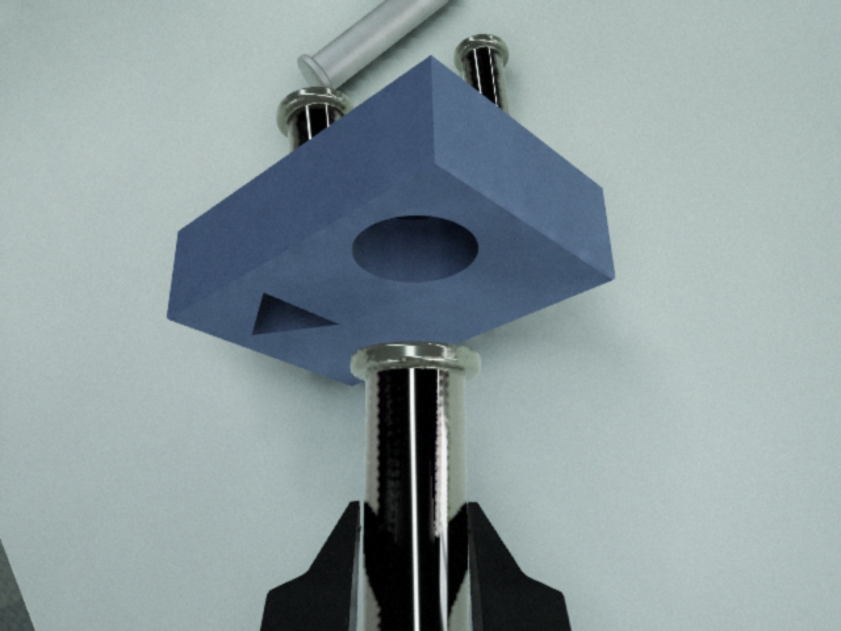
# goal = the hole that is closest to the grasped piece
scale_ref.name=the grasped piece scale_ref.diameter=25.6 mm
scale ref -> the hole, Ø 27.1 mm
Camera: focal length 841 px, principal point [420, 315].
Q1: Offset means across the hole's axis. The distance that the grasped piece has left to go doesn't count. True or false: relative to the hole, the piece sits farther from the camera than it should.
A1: False
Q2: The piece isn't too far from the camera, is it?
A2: No, it isn't.
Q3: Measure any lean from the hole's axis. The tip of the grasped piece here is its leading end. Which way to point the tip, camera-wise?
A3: Away from the camera.
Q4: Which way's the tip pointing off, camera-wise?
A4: Toward the camera.
